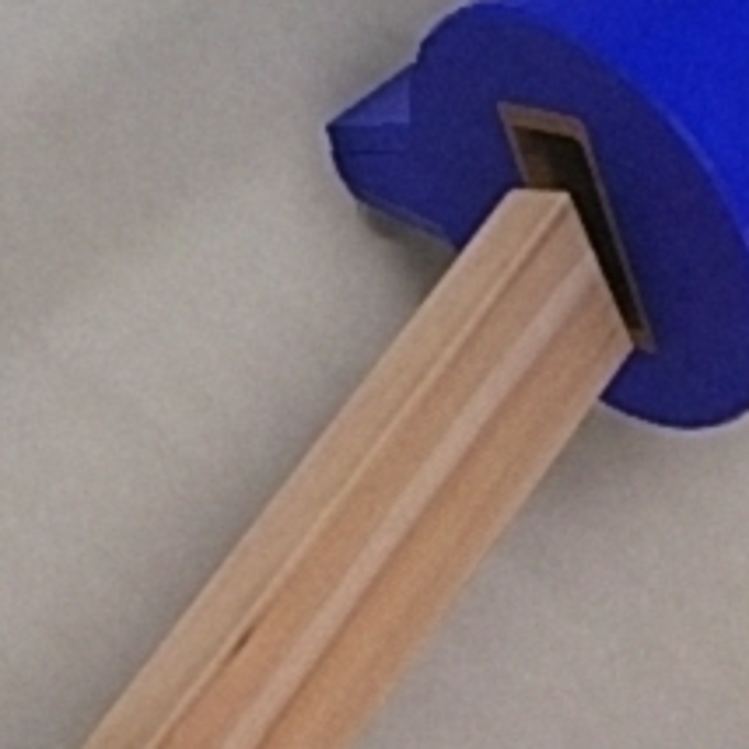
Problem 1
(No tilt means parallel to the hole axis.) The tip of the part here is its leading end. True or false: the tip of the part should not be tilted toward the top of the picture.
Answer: True
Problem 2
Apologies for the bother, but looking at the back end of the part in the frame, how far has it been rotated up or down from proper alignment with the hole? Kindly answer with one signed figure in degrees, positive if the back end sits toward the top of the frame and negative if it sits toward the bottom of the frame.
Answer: -13°
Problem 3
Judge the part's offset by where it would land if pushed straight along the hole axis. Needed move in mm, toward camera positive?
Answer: -2 mm
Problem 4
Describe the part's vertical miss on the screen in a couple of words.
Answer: Too far down
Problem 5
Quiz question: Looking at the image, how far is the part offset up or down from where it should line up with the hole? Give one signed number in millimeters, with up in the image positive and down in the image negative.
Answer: -2 mm
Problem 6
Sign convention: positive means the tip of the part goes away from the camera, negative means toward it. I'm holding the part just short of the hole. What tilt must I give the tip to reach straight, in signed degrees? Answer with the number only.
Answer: -8
